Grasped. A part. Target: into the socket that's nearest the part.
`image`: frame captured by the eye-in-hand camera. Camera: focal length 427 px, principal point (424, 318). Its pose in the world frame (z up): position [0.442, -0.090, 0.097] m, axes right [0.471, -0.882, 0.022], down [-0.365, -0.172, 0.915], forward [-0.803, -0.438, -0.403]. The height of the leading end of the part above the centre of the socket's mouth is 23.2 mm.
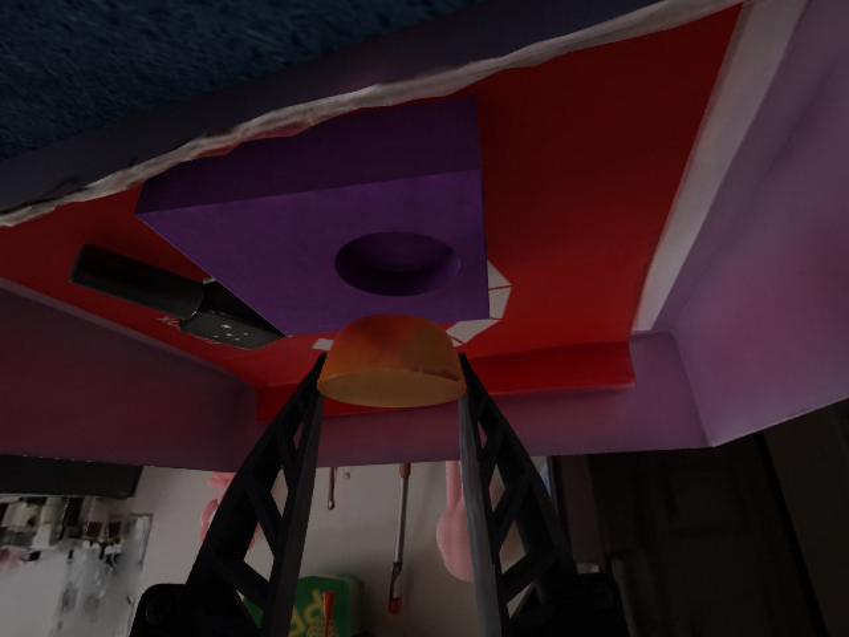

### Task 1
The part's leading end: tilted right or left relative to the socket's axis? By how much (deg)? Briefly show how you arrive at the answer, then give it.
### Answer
Leading end at (394, 334)
10 mm back along its center line: (393, 368)
If it were straight, that would be at (394, 368)
The difference has a component of 0.7 px left
At about 3.64 px/mm, that's 0.7 / 3.64 = 0.2 mm
Its rear end leans asin(0.2 / 10) = 1° that way, so its leading end points right
Answer: Right, 1 deg
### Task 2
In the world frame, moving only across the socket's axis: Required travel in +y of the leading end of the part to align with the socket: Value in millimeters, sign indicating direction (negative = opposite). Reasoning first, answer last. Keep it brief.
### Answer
Move right ≈ 0.9 mm, along [0.41, -0.91, 0.00]
Move away from the camera ≈ 2.4 mm, along [-0.91, -0.41, 0.00]
y: 0.9 × -0.91 + 2.4 × -0.41 = -1.8 mm
Answer: -1.8
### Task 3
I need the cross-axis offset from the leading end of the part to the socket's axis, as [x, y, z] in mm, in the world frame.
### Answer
[-1.8, -1.8, 0.0]
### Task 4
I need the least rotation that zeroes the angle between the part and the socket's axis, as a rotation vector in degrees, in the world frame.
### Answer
[1, 1, 0]
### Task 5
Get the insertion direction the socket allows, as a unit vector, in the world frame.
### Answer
[0.00, 0.00, -1.00]
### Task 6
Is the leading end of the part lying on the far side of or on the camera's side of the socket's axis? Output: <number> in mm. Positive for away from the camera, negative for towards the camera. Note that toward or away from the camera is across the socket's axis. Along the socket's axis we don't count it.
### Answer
-2.4
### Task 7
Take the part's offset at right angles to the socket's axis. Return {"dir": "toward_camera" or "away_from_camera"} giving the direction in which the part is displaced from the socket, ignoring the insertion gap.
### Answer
{"dir": "toward_camera"}
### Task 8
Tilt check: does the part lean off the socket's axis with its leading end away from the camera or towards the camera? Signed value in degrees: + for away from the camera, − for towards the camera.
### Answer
0
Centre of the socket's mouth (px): (397, 268)
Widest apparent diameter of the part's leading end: 110 px
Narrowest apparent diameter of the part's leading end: 40 px
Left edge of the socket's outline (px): (334, 267)
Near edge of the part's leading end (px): (394, 312)
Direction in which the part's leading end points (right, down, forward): [0.00, -0.92, 0.40]
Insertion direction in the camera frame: [-0.02, -0.91, 0.40]
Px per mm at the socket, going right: 3.2
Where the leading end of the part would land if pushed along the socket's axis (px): (394, 264)
